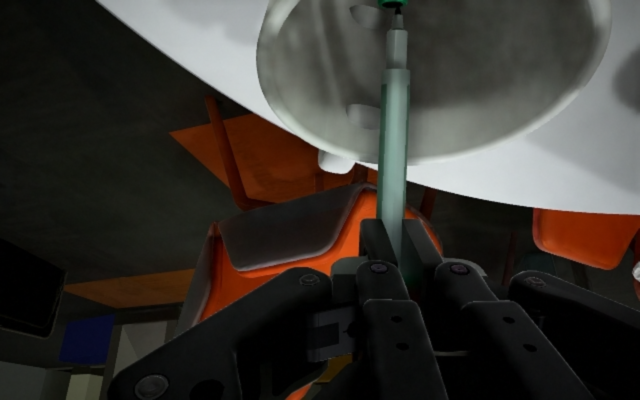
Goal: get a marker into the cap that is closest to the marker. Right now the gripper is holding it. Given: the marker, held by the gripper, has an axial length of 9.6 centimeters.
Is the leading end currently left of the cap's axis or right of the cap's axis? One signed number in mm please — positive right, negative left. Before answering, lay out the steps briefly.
Leading end at (398, 6), cap at (392, 4)
Gap along the axis ≈ 0.8 mm
Pushed straight in, it lands at (398, 4)
Its miss has a component of 5.9 px right
Scale that way ≈ 2.97 px/mm
Offset = 5.9 / 2.97 = 2.0 mm
Final answer: 2.0
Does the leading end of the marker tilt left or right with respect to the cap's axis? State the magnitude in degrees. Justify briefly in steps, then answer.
Leading end at (398, 6)
50 mm back along its center line: (392, 154)
If it were straight, that would be at (394, 154)
The difference has a component of 1.6 px left
At about 2.88 px/mm, that's 1.6 / 2.88 = 0.6 mm
Its tail end leans asin(0.6 / 50) = 1° that way, so its leading end points right
Final answer: 1 degree right
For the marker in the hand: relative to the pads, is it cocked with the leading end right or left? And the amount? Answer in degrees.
0 degrees
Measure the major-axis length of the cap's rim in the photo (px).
21
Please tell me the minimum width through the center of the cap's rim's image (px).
6
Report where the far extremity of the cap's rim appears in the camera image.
(392, 7)
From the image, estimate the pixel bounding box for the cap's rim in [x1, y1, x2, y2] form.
[381, 1, 403, 7]
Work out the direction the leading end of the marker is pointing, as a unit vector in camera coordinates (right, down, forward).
[0.02, -0.99, -0.10]
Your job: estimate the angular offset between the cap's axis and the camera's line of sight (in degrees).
73
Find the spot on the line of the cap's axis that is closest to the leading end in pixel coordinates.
(392, 7)
